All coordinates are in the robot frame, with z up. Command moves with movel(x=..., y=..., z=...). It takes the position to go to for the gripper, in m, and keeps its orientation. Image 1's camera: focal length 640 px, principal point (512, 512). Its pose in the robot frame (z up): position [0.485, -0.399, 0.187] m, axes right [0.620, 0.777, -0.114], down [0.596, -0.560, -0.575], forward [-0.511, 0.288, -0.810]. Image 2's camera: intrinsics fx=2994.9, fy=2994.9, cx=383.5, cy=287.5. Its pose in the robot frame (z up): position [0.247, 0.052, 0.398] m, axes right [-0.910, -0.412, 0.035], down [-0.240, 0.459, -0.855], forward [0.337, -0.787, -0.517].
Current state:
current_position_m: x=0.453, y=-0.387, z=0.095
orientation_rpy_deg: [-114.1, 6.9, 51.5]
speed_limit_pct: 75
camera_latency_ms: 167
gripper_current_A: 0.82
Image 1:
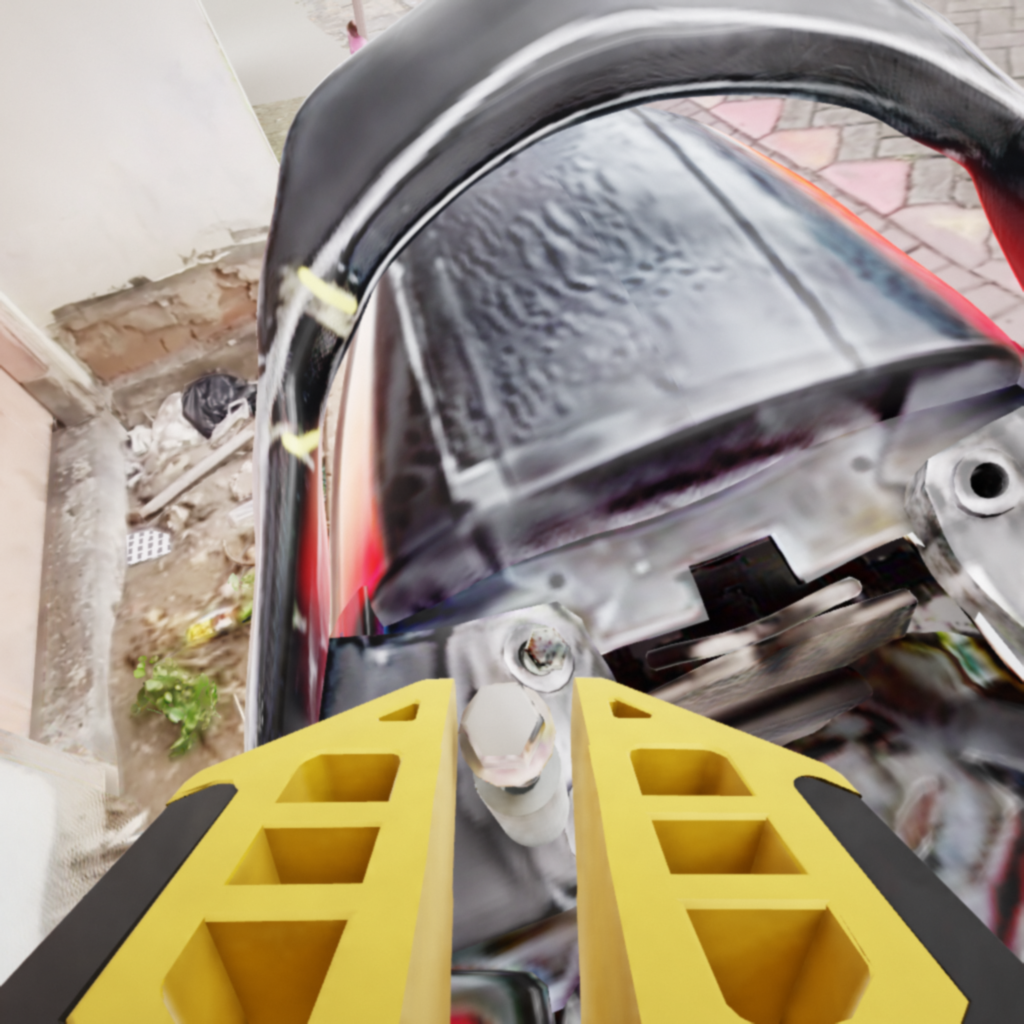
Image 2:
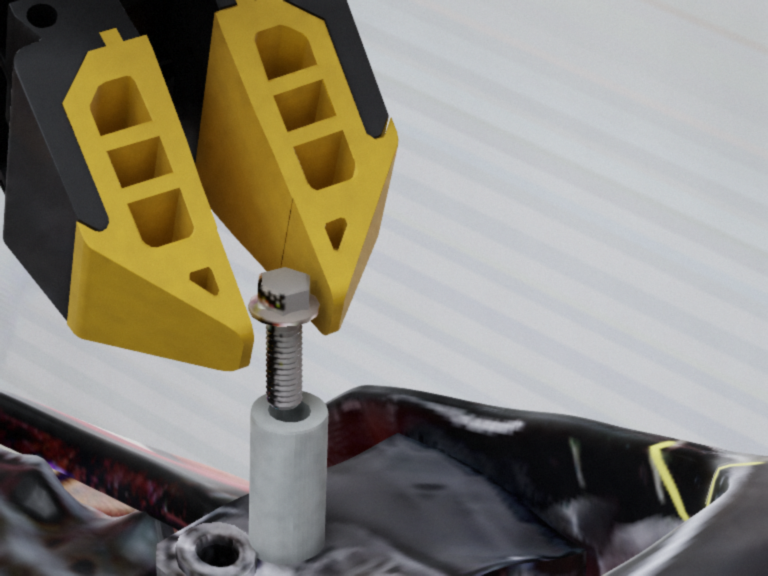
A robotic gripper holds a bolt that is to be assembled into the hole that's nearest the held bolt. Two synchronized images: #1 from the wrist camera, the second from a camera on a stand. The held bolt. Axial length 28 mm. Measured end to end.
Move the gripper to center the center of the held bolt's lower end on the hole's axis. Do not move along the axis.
movel(x=0.452, y=-0.388, z=0.095)
